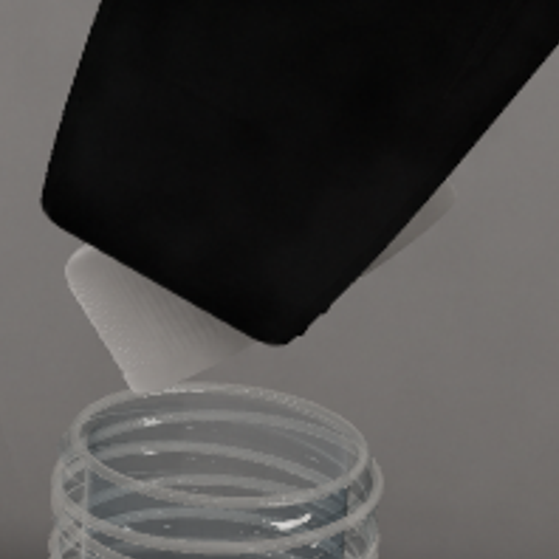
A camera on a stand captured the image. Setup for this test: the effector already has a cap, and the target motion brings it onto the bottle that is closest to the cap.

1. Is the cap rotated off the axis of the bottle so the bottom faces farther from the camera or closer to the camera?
closer

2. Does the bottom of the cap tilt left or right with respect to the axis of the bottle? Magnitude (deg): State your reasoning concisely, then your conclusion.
Bottom at [292, 292]
10 mm back along its center line: [228, 190]
If it were straight, that would be at [300, 176]
The difference has a component of 71.2 px left
At about 12.25 px/mm, that's 71.2 / 12.25 = 5.8 mm
Its tail end leans asin(5.8 / 10) = 35° that way, so its bottom points right
So: 35° right

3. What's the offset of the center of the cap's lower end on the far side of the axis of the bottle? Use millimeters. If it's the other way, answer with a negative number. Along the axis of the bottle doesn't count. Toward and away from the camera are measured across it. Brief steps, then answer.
Bottom at [292, 292], bottle at [217, 436]
Gap along the axis ≈ 11.1 mm
Pushed straight on, it lands at [284, 415]
Its miss has a component of 26.7 px farther from the camera
Scale that way ≈ 4.63 px/mm
Offset = 26.7 / 4.63 = 5.8 mm
So: 5.8

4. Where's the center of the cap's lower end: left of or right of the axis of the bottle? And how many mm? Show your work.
Bottom at [292, 292], bottle at [217, 436]
Gap along the axis ≈ 11.1 mm
Pushed straight on, it lands at [284, 415]
Its miss has a component of 64.8 px right
Scale that way ≈ 12.1 px/mm
Offset = 64.8 / 12.1 = 5.4 mm
So: 5.4 mm right
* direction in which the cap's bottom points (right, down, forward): [0.53, 0.85, -0.02]
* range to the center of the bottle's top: 16.7 cm
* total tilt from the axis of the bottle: 37°
